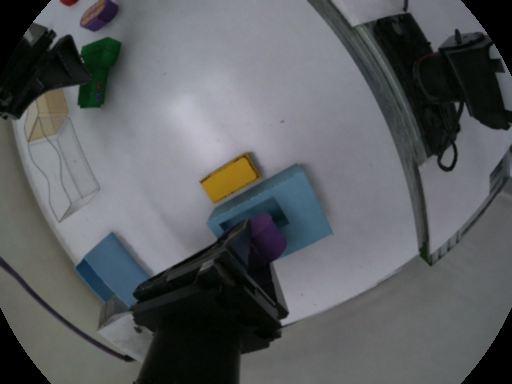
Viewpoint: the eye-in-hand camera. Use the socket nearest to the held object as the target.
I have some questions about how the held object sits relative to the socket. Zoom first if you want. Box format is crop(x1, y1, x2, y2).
crop(190, 140, 310, 260)
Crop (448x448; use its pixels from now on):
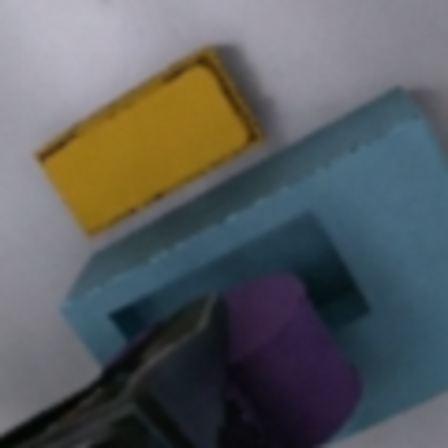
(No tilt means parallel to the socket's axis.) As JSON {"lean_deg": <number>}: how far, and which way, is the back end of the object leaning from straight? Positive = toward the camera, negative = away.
{"lean_deg": -6}
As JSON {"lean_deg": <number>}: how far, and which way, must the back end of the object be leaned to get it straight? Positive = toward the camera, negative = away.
{"lean_deg": 6}
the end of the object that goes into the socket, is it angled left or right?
right
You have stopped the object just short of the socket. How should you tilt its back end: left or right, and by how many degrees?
Right, 5°
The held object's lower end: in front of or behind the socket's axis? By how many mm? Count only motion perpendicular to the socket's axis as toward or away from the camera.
Behind, 6.2 mm
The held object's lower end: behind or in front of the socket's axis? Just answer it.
Behind
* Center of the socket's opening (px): [238, 314]
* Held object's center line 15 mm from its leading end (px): [228, 374]
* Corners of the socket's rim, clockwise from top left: [107, 314], [312, 207], [372, 312], [174, 405]
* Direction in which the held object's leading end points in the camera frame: [0.15, -0.40, 0.90]
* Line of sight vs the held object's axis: 37 degrees
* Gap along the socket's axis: 5.1 mm
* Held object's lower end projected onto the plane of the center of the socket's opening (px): [238, 333]
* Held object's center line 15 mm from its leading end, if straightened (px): [233, 370]
